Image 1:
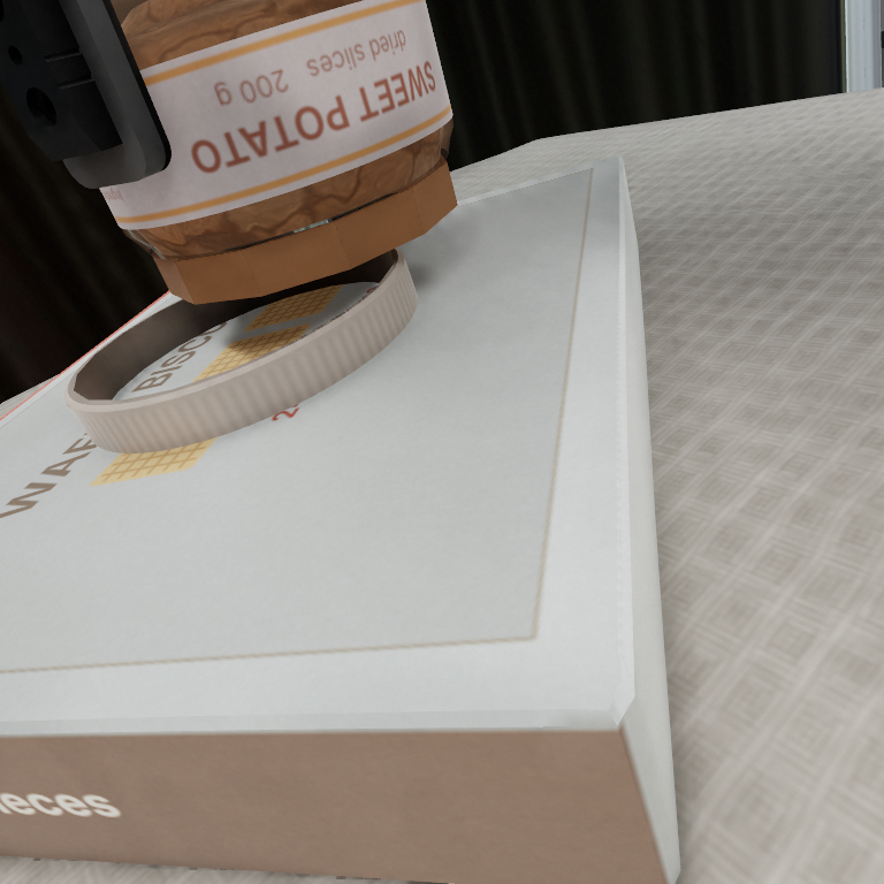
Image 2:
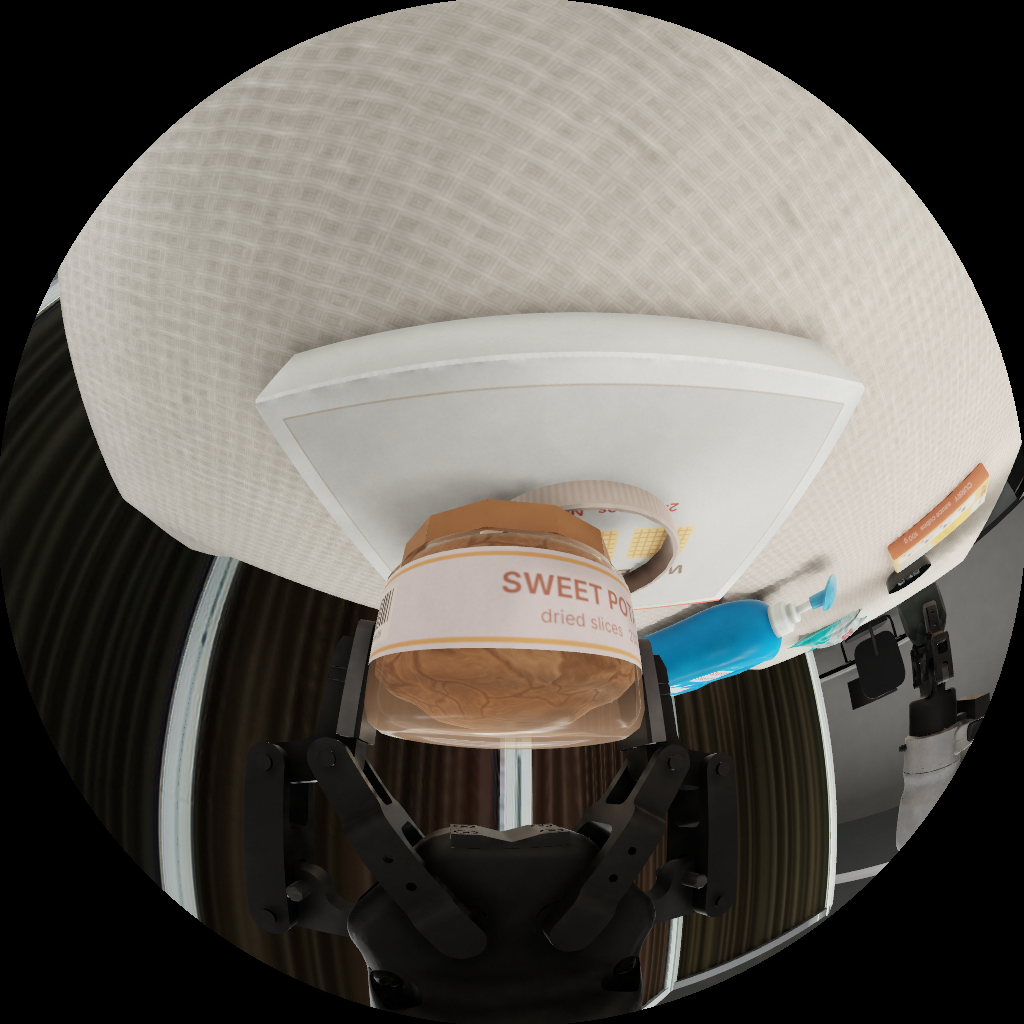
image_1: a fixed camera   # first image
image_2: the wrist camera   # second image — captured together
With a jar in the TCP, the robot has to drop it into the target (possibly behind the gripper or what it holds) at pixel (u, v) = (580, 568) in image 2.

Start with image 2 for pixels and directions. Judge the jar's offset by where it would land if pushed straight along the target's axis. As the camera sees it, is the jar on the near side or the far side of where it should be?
the near side

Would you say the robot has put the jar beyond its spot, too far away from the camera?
No

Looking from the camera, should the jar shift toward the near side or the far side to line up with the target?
Far side

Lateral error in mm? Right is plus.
-28.0 mm

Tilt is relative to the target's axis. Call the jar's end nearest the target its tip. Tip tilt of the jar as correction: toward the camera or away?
As correction, the tip should be tilted 2° toward the camera.

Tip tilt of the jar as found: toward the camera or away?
As found, the tip is tilted 2° away from the camera.
